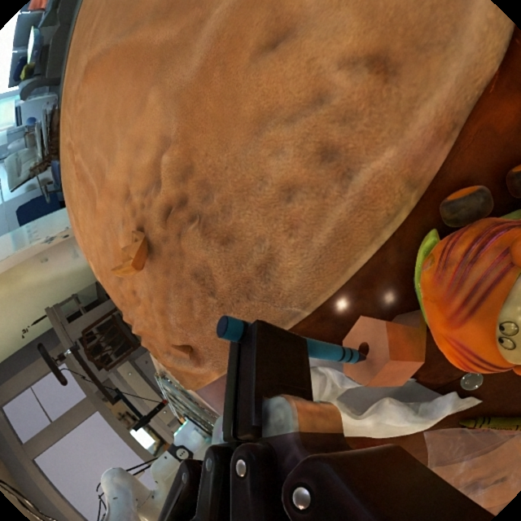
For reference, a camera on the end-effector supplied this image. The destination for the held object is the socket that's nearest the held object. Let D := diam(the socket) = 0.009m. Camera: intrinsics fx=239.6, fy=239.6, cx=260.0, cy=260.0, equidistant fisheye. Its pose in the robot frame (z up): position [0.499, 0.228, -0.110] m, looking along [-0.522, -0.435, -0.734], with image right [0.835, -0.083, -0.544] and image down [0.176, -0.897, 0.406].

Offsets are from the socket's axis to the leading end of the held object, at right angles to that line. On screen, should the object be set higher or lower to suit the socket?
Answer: higher
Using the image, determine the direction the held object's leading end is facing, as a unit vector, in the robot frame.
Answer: [0.48, -0.61, -0.63]
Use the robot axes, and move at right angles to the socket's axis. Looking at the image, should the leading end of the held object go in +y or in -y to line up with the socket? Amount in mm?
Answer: +y, 0.6 mm
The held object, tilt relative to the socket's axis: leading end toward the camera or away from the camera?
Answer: Away
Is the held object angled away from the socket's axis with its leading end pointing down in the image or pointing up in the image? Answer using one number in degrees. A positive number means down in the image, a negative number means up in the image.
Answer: 2
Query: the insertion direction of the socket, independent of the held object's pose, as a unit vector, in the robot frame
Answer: [0.69, -0.45, -0.57]
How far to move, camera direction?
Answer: 4.3 mm away from the camera.
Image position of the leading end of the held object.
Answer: [364, 358]
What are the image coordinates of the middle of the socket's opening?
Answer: [363, 349]
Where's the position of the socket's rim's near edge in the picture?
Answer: [369, 350]
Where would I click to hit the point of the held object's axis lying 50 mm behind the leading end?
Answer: [301, 346]
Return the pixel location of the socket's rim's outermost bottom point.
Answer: [362, 357]
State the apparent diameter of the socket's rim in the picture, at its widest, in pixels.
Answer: 16 px
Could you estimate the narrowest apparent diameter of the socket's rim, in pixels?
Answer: 11 px
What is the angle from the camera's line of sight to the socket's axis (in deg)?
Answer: 46°
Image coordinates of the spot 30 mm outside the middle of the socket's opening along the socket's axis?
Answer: [320, 343]
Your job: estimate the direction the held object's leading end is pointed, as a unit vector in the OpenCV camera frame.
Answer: [0.80, 0.37, 0.47]
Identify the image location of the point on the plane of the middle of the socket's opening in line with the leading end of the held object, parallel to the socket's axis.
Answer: [367, 358]
